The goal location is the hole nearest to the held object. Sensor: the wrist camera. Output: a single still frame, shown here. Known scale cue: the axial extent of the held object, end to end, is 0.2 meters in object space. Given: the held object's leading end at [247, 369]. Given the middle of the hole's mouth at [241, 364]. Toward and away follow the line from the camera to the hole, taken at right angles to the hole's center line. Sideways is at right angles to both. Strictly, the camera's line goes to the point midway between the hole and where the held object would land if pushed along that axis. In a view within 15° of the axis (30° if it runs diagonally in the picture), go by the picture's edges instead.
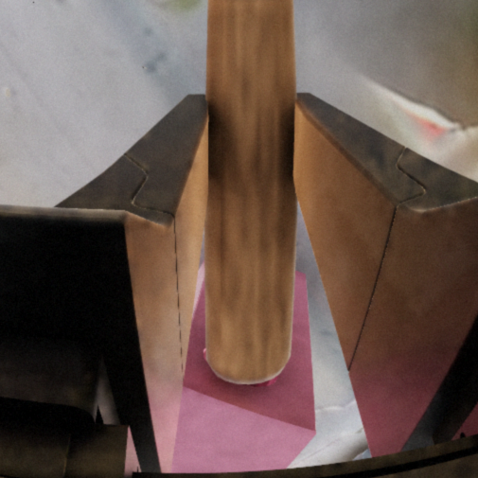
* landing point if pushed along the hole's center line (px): [240, 380]

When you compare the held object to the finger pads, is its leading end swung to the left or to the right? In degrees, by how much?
right, 1°
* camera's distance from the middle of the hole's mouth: 15.4 cm

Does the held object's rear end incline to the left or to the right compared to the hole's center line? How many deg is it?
left, 21°

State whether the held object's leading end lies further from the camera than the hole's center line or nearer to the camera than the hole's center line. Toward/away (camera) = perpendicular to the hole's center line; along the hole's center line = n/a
nearer

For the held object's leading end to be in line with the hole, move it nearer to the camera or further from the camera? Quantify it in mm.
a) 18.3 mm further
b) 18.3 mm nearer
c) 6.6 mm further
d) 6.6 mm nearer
c
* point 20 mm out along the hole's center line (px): [273, 313]

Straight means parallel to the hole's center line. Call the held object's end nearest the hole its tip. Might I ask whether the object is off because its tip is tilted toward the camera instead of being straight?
No

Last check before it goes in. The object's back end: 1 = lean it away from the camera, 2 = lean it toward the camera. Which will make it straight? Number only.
1
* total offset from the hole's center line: 6.9 mm
